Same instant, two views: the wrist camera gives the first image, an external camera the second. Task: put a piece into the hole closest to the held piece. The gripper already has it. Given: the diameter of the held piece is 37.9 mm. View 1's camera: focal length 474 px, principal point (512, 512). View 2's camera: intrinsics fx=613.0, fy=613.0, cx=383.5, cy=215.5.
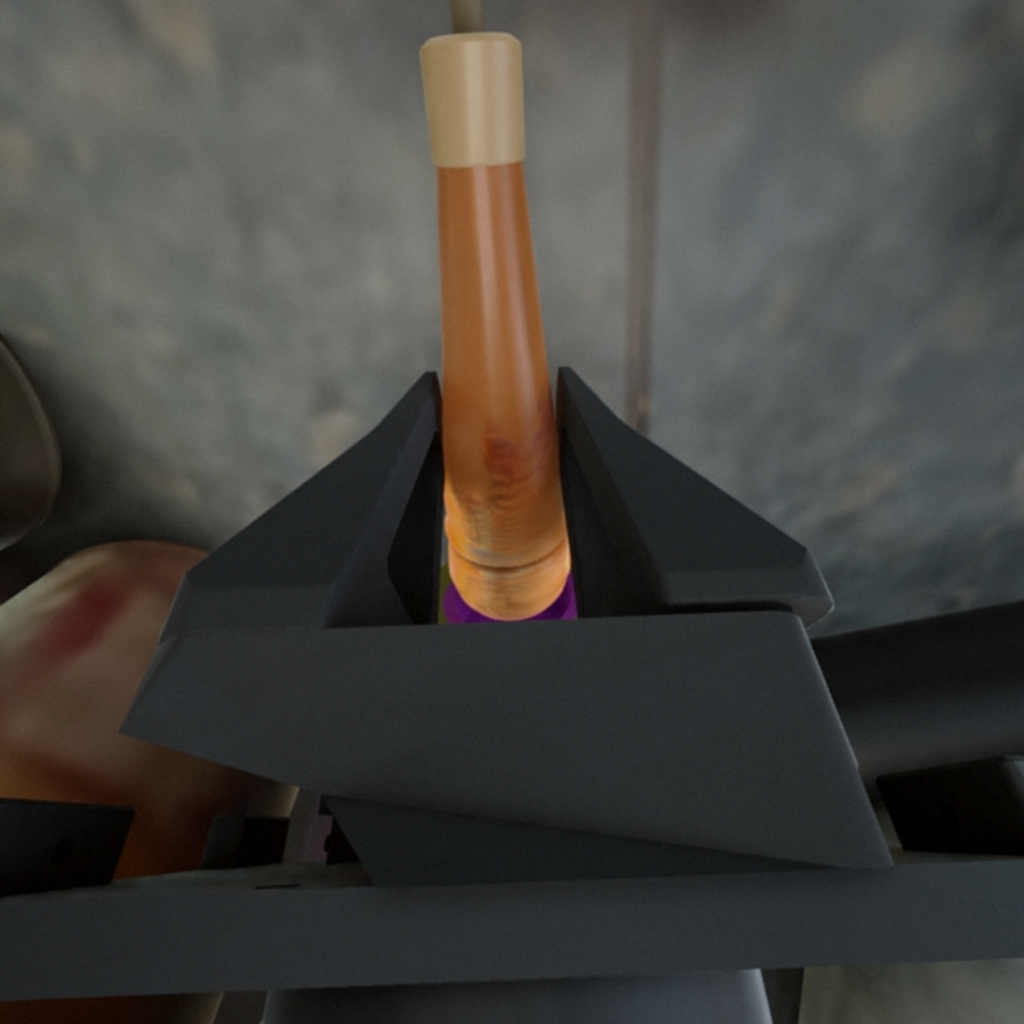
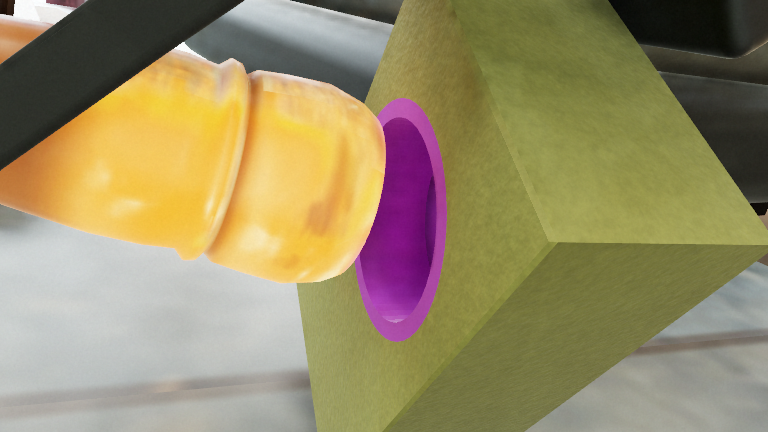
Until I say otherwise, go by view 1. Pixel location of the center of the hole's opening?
(512, 594)
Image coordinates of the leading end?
(511, 583)
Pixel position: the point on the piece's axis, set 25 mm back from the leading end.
(507, 527)
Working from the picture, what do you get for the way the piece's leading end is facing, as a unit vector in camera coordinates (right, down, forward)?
[0.05, 0.76, 0.65]
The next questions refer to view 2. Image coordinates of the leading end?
(353, 195)
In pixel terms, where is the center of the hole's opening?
(391, 219)
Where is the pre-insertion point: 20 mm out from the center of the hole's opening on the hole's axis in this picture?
(293, 216)
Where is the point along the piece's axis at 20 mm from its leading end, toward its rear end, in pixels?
(253, 170)
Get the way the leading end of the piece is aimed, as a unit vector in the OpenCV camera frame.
[0.89, 0.21, 0.41]
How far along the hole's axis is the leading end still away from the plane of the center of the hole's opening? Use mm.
9 mm
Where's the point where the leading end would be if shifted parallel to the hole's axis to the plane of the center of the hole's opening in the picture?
(394, 197)
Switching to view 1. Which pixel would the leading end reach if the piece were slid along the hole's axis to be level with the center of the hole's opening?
(513, 603)
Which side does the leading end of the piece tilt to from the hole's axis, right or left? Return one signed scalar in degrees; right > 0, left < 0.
-0.5
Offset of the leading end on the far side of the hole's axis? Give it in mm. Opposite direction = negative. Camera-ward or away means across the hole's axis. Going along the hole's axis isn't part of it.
-5
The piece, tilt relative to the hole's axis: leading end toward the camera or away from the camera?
Away
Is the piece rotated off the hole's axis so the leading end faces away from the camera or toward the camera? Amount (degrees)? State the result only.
11.2° away
